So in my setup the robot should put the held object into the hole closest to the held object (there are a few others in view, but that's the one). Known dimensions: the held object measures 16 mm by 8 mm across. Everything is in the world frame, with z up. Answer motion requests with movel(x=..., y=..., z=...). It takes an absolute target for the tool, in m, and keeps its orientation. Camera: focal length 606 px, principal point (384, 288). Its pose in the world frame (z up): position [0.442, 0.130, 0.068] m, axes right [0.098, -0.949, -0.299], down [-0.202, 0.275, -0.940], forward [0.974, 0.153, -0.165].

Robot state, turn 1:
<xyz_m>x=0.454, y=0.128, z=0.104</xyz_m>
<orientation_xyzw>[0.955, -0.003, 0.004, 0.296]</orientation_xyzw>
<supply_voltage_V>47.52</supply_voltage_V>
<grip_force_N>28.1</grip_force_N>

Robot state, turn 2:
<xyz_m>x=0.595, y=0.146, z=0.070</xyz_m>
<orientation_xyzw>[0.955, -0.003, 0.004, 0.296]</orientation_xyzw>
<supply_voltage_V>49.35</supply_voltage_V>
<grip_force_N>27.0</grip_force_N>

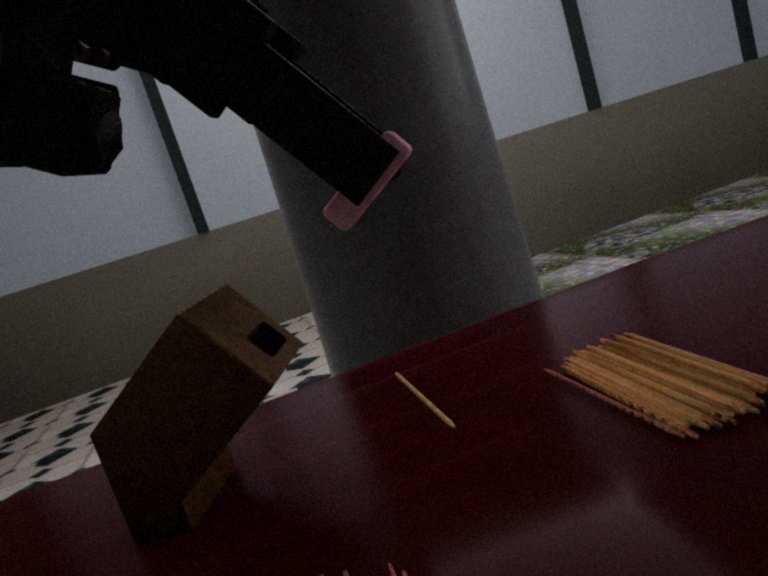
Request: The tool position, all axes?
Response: x=0.595, y=0.146, z=0.070
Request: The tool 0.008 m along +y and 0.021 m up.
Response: movel(x=0.595, y=0.154, z=0.091)
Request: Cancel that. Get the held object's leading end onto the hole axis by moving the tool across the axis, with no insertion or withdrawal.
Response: movel(x=0.594, y=0.143, z=0.066)
